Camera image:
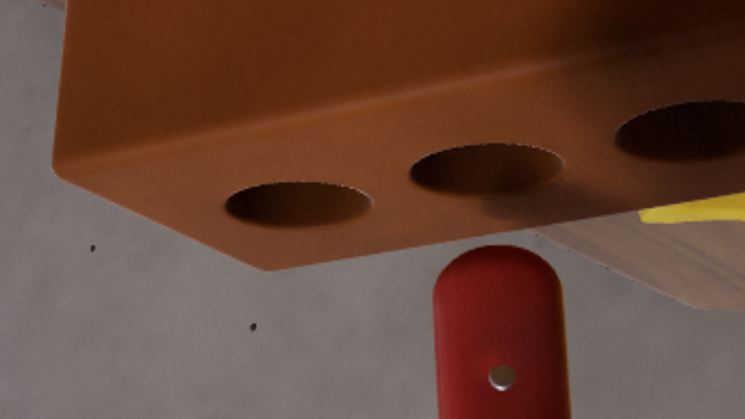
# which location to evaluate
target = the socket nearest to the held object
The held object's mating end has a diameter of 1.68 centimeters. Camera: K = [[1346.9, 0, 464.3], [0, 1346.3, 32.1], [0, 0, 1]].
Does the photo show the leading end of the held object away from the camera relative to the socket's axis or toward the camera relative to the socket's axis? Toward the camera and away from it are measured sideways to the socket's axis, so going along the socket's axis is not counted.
Away
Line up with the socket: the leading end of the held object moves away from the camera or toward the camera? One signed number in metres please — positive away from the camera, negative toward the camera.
-0.0046
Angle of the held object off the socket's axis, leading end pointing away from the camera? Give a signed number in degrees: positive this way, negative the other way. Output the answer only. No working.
5.9
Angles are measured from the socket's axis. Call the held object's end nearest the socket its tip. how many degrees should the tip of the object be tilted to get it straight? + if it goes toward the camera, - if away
+5.9°
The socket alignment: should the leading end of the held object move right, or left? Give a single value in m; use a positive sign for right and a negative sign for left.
-0.0003
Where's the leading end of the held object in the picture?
(495, 253)
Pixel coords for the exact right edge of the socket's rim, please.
(564, 166)
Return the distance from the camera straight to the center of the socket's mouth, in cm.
17.6 cm
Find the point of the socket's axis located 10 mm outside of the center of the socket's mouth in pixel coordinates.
(492, 245)
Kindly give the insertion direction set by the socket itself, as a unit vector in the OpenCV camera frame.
[-0.06, -0.90, 0.44]
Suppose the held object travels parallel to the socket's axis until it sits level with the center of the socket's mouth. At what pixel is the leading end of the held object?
(490, 183)
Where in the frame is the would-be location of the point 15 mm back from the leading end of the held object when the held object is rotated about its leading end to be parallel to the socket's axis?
(503, 369)
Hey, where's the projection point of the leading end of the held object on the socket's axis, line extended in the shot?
(492, 243)
